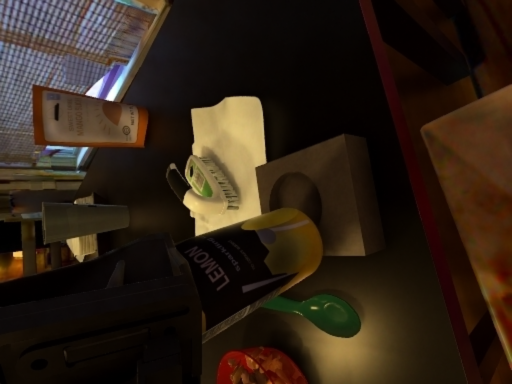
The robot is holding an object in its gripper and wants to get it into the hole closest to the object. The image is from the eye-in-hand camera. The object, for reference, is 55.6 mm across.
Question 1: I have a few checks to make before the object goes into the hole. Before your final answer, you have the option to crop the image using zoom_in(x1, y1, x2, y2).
zoom_in(150, 120, 370, 340)
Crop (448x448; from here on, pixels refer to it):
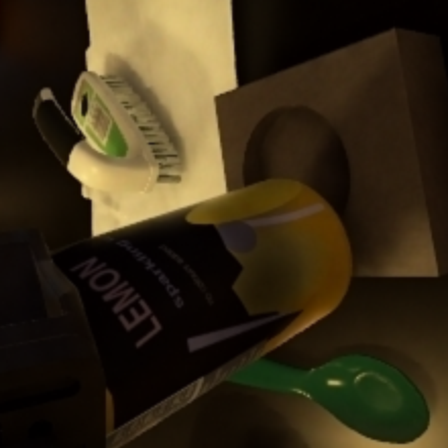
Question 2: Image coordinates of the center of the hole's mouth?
(291, 175)
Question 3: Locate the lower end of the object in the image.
(303, 241)
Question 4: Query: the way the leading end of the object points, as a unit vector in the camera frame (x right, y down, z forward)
[0.72, -0.18, 0.67]
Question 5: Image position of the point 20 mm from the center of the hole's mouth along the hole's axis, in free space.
(256, 178)
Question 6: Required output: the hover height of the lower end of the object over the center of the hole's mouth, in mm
4.5
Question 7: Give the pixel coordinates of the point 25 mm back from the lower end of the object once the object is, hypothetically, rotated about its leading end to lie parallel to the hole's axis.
(258, 251)
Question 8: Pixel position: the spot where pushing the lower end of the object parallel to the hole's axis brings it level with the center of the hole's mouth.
(310, 240)
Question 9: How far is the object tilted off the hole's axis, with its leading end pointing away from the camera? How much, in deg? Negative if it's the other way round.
1
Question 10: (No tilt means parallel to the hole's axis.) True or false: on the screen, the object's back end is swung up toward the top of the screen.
False
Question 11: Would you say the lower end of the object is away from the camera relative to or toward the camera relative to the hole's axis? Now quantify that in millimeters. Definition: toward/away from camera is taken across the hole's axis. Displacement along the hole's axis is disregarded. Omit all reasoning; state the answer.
4.5 mm toward
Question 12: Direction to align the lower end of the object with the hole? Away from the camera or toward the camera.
away
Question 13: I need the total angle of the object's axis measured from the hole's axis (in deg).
9
